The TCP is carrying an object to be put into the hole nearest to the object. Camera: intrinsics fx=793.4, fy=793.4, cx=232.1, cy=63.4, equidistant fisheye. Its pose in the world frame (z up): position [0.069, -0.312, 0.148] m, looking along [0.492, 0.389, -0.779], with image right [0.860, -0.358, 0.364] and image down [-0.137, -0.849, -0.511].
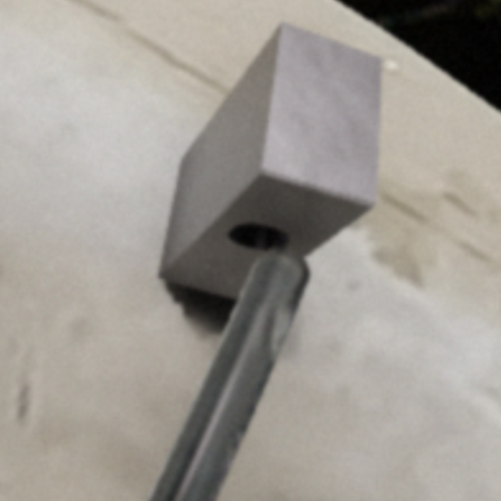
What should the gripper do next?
Tilt the object's back end 14° right, pivoting on its leading end. Move the object 5.1 mm left and 3.7 mm to the far side. Then push it straight in.

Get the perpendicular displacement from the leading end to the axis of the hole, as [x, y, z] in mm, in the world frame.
[-2.9, 1.8, -5.3]

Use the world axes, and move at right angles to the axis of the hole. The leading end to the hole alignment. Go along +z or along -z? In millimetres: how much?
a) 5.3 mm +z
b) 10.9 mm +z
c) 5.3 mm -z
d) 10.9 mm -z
c

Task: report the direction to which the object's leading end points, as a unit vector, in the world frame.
[0.71, 0.70, 0.07]
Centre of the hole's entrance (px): x=259, y=237
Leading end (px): x=288, y=256
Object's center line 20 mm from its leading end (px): x=241, y=366
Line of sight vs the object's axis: 67°
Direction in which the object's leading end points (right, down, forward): [0.38, -0.73, 0.57]
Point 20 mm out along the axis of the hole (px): x=242, y=350
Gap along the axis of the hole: 4.4 mm
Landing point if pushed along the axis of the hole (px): x=290, y=232
